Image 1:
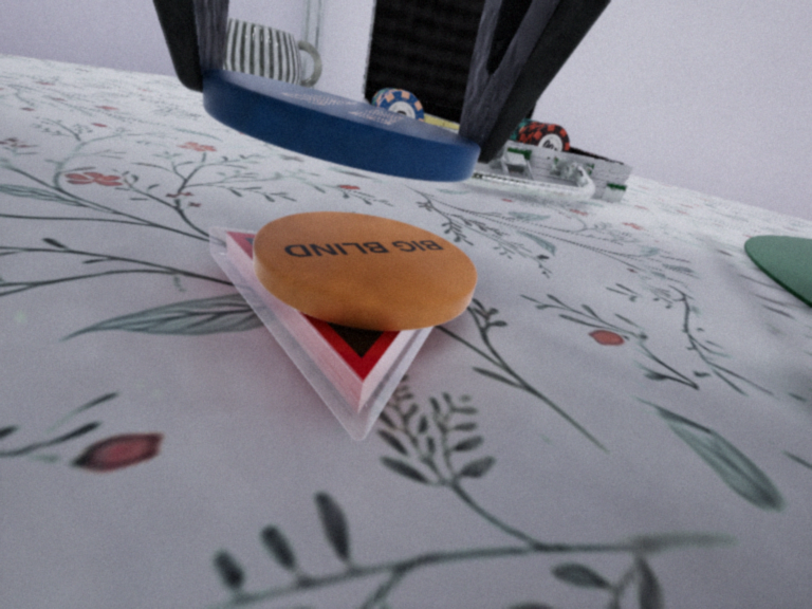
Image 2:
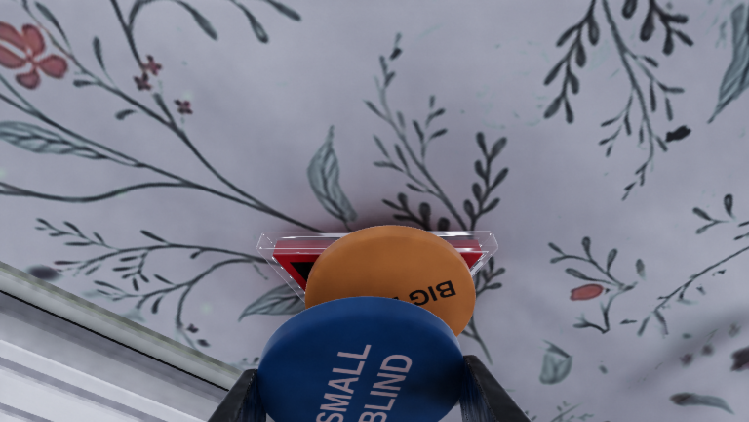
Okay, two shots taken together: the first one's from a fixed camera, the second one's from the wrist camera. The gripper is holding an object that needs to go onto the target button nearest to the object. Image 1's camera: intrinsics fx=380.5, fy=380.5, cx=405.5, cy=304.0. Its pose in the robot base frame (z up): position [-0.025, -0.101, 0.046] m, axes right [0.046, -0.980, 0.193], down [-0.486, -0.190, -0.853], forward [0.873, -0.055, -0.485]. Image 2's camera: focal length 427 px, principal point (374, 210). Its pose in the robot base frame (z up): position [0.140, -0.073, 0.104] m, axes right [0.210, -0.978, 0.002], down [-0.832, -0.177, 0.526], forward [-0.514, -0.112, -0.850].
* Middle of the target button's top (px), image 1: (371, 247)
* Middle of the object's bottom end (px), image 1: (348, 140)
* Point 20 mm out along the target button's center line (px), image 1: (386, 153)
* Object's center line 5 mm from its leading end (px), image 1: (353, 112)
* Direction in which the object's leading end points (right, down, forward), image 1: [-0.25, 0.84, 0.48]
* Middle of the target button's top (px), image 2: (390, 306)
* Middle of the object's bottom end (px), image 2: (361, 369)
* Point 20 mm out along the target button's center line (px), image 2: (392, 364)
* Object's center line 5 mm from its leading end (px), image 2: (362, 387)
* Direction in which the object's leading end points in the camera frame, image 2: [-0.06, -0.53, 0.84]
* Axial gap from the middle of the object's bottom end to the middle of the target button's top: 21.1 mm
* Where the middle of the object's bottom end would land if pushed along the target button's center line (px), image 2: (363, 306)
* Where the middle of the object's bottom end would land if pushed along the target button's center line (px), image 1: (336, 243)
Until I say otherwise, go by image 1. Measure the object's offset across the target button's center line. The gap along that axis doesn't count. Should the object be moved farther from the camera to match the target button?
Yes
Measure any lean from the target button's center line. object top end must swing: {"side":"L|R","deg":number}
{"side":"L","deg":4}
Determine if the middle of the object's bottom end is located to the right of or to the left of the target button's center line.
Left
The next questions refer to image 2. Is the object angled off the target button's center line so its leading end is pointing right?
No
